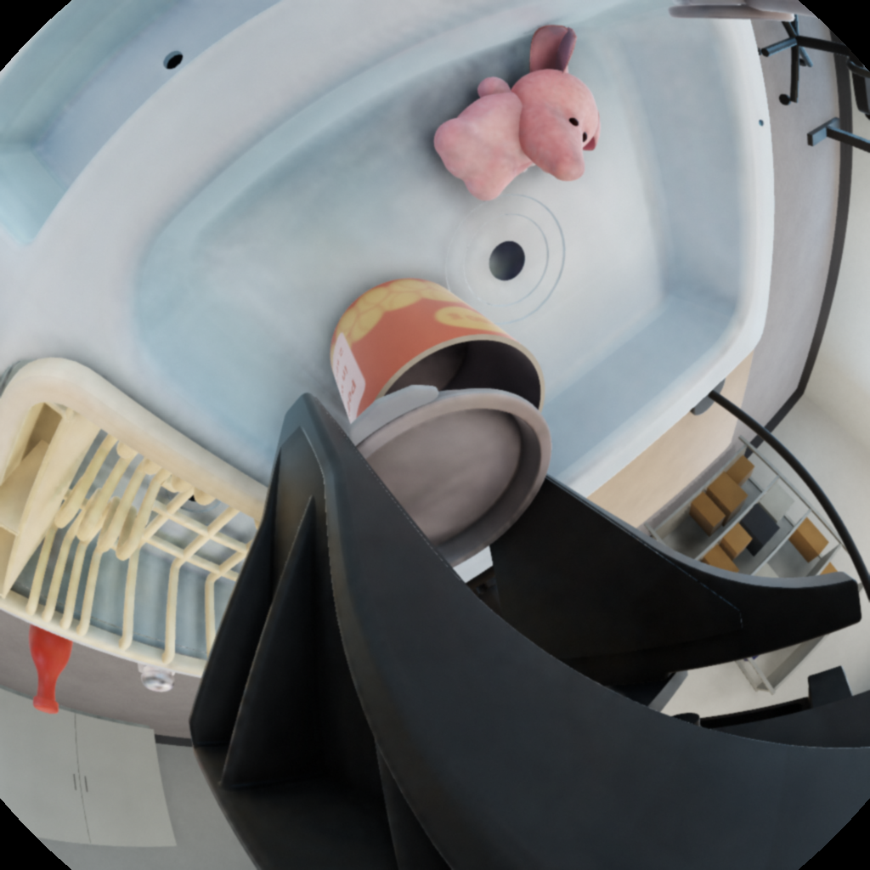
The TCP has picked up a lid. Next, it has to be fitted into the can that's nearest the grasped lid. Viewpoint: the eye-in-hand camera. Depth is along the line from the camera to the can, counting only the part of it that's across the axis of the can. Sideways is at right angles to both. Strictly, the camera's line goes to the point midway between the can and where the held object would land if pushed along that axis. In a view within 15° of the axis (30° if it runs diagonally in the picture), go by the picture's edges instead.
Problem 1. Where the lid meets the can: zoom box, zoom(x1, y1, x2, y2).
zoom(180, 140, 690, 650)
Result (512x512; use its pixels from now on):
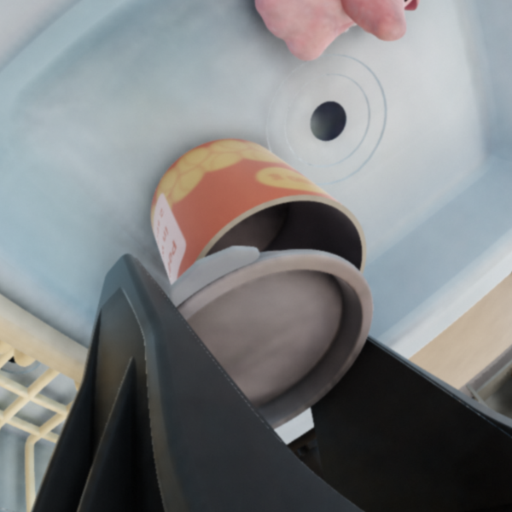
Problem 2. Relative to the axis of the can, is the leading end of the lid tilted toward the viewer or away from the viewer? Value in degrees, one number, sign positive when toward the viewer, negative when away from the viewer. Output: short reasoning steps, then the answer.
Leading end at (248, 347)
10 mm back along its center line: (265, 376)
If it were straight, that would be at (263, 377)
The difference has a component of 0.6 px away from the viewer
At about 2.3 px/mm, that's 0.6 / 2.3 = 0.3 mm
Its rear end leans asin(0.3 / 10) = 2° that way, so its leading end points toward the viewer
Answer: 2
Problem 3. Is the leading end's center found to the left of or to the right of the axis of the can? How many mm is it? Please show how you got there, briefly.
Leading end at (248, 347), can at (281, 288)
Gap along the axis ≈ 19.8 mm
Pushed straight in, it lands at (223, 299)
Its miss has a component of 55.5 px to the left
Scale that way ≈ 3.38 px/mm
Offset = 55.5 / 3.38 = 16.4 mm
Answer: 16.4 mm left
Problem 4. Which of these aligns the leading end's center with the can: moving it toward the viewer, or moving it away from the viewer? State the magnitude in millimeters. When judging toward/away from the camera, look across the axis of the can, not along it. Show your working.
Leading end at (248, 347), can at (281, 288)
Gap along the axis ≈ 19.8 mm
Pushed straight in, it lands at (223, 299)
Its miss has a component of 20.1 px toward the viewer
Scale that way ≈ 2.37 px/mm
Offset = 20.1 / 2.37 = 8.5 mm
Answer: 8.5 mm away
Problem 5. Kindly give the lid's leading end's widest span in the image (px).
225
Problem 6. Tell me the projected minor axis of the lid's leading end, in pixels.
140
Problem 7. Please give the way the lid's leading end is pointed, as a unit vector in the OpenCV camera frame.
[-0.43, -0.60, 0.67]
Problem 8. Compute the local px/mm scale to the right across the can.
3.3
